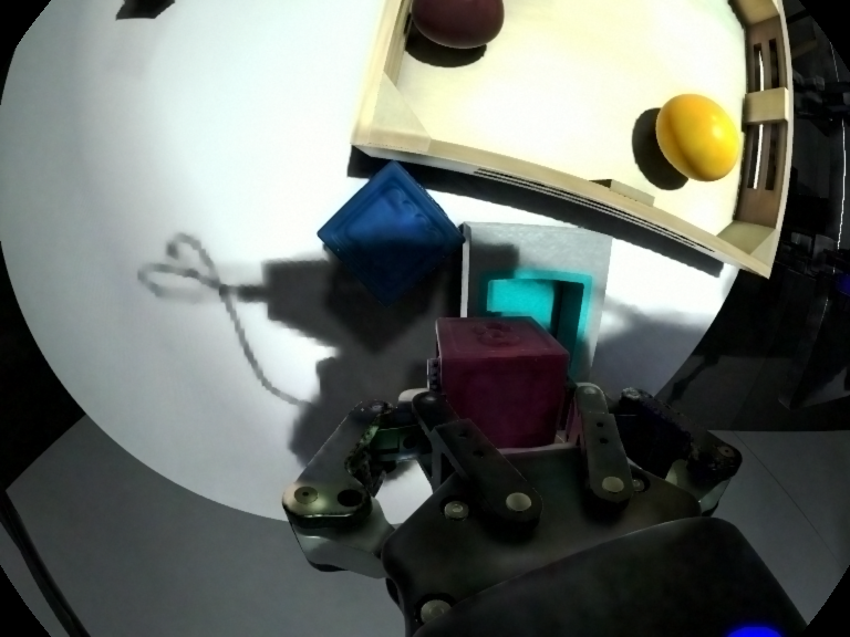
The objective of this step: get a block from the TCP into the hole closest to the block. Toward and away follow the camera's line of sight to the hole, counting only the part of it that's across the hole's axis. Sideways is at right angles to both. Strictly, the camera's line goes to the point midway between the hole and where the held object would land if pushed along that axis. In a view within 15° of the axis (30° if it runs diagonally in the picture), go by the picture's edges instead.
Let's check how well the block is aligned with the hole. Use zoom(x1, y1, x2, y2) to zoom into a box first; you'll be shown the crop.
zoom(280, 180, 590, 490)
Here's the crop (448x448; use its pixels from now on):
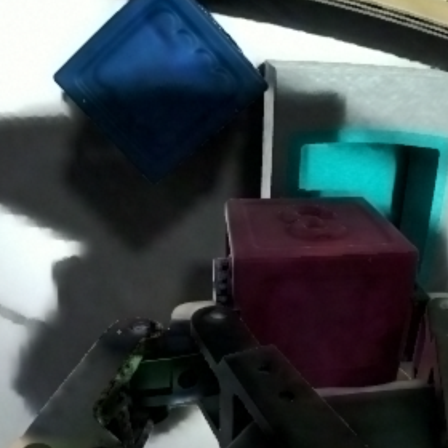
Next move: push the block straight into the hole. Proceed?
No. Swing the block's back end 3 deg left, pivoting on its leading end. Move the block 33.9 mm right. Then slide it straight in.
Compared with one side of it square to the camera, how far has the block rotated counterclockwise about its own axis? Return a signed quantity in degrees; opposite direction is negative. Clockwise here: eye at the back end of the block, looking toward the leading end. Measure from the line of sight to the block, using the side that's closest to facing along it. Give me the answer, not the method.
-23
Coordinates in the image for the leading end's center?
(293, 262)
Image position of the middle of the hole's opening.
(366, 214)
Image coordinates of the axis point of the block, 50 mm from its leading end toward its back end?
(322, 331)
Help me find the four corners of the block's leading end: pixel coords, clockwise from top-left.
(225, 198), (364, 195), (352, 317), (225, 323)
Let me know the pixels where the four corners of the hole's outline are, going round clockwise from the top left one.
(301, 140), (440, 145), (418, 277), (291, 279)
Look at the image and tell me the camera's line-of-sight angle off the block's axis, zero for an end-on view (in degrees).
27 deg
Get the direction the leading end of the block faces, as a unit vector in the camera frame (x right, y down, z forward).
[-0.01, -0.29, 0.96]
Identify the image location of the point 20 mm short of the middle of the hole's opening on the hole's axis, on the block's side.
(380, 235)
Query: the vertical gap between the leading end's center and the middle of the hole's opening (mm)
9.7 mm
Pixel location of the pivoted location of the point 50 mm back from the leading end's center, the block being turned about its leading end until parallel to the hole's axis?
(314, 339)
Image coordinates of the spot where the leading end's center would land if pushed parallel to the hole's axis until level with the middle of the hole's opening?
(290, 251)
